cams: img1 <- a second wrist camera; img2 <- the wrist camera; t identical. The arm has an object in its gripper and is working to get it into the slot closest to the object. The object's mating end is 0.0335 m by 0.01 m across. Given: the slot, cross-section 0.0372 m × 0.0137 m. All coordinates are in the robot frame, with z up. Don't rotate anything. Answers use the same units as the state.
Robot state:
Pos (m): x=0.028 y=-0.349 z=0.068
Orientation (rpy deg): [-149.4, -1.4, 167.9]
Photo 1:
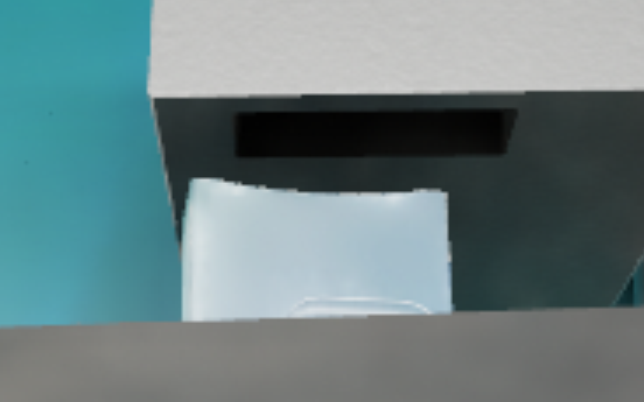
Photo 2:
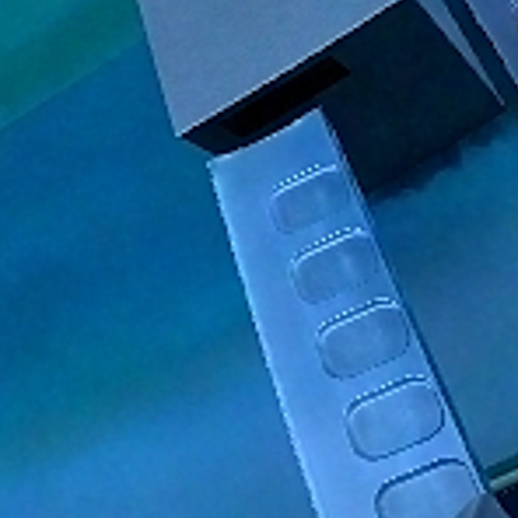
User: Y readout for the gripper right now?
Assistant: -0.349 m
